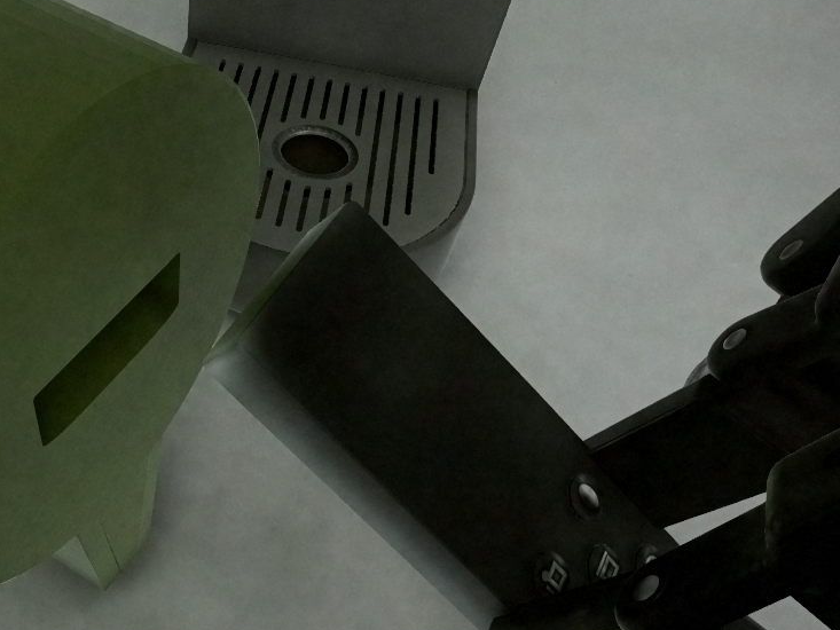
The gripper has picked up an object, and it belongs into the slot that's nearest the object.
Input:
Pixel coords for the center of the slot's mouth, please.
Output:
(114, 349)
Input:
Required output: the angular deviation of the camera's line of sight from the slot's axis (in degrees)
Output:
66
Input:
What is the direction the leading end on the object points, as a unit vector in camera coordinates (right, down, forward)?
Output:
[-0.70, -0.68, -0.22]
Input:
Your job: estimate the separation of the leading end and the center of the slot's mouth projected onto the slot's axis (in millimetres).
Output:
18.2
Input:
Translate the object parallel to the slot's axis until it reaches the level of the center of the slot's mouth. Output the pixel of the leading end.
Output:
(187, 234)
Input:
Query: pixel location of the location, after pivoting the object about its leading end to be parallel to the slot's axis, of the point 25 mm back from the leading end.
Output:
(405, 345)
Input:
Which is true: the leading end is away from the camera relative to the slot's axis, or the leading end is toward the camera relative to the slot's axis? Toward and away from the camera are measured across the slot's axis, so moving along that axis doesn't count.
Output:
away
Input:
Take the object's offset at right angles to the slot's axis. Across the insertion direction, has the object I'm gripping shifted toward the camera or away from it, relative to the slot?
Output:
It has shifted away from the camera.
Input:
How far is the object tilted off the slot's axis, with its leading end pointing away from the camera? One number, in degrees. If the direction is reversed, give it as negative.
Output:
-26
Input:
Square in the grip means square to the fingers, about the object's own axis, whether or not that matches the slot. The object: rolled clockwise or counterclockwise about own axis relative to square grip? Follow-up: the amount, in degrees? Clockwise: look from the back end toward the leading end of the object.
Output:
1° counterclockwise
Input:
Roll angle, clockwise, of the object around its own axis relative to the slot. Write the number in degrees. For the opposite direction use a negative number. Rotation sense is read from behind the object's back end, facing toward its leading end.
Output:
-3
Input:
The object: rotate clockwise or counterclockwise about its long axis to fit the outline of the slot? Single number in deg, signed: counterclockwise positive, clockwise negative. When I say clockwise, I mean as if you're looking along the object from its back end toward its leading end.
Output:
-3
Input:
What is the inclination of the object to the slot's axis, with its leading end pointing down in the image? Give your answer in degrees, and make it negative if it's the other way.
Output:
-16
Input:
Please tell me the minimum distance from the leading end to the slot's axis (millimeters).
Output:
24.2
